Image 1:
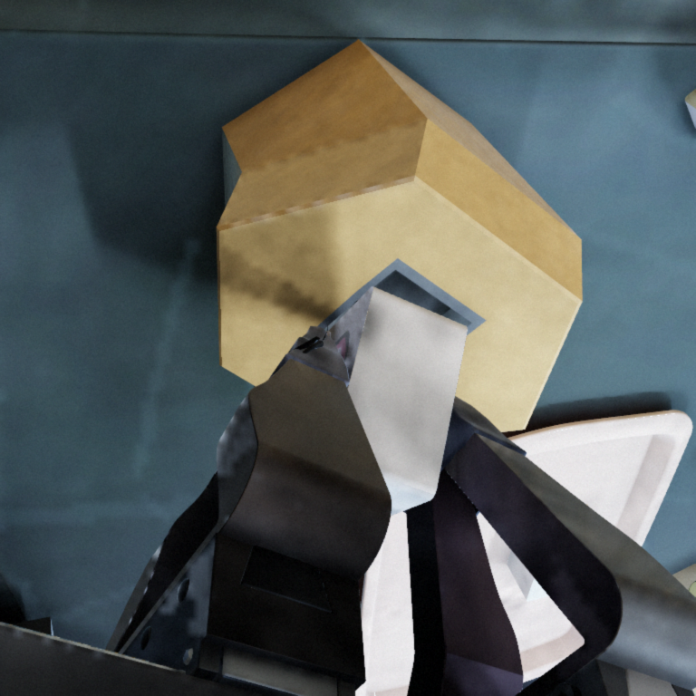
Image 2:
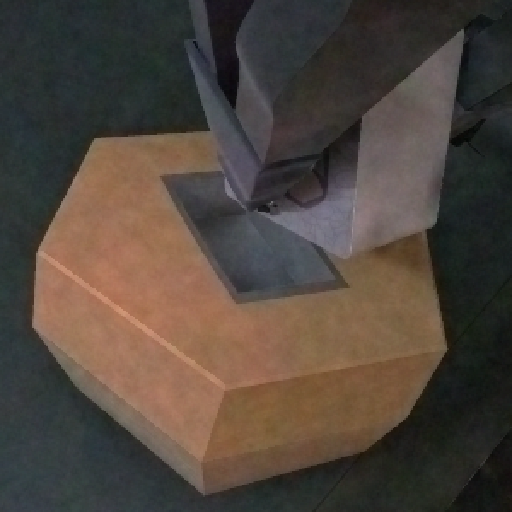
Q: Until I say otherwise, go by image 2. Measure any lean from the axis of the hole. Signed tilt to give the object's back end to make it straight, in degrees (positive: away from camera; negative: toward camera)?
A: -8°

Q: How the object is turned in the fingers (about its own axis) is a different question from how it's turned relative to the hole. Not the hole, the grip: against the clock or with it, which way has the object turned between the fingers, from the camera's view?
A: against

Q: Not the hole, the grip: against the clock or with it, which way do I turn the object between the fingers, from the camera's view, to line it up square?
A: with

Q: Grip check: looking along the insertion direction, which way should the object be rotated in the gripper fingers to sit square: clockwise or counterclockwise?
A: Clockwise

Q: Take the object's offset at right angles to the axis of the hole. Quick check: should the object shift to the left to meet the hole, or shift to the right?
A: It should shift to the left.

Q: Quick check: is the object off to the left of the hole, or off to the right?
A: It's off to the right.

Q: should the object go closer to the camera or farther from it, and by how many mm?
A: farther from the camera, 6.0 mm

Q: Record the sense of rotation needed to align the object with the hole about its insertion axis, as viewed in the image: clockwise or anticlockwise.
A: clockwise

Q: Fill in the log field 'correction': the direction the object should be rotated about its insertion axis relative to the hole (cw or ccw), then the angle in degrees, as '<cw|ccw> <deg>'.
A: cw 10

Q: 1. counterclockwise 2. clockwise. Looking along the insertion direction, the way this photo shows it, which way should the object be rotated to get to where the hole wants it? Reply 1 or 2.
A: 2

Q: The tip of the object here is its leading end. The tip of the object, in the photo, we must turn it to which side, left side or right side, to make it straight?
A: left
